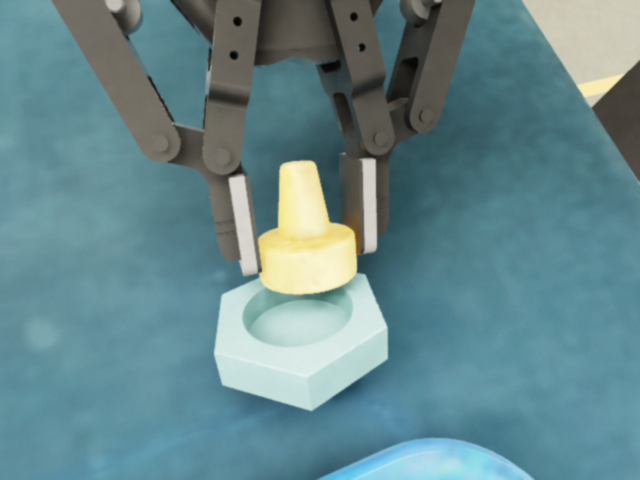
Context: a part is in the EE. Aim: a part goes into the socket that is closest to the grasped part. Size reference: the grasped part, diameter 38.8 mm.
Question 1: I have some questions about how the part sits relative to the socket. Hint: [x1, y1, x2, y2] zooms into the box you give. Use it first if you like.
[130, 90, 450, 410]
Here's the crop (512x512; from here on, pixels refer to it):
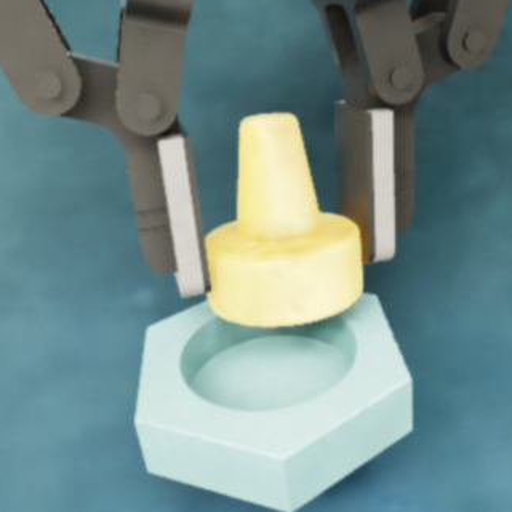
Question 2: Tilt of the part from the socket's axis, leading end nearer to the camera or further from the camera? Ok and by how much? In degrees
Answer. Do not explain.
Nearer, 10°
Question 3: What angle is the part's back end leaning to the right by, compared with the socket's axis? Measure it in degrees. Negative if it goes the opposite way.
1
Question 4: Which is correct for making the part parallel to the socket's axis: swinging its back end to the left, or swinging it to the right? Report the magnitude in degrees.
Left, 1°
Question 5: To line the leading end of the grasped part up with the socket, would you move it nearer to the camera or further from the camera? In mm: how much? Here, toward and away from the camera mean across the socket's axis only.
Nearer, 14.0 mm
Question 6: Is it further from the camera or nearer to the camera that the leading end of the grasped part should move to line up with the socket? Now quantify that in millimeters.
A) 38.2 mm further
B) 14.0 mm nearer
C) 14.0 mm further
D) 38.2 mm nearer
B
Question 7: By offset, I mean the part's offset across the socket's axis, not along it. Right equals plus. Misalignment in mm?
5.9 mm
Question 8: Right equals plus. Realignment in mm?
-5.9 mm
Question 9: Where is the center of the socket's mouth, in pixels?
(268, 349)
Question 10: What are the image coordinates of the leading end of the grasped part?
(286, 296)
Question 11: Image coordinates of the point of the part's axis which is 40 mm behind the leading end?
(270, 137)
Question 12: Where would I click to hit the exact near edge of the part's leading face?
(291, 328)
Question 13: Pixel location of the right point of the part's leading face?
(362, 287)
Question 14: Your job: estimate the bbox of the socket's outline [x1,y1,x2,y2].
[179, 300, 356, 411]
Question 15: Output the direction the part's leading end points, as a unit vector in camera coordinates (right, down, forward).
[0.09, 0.95, 0.30]
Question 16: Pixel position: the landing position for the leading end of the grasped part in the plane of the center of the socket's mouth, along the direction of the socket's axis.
(288, 313)
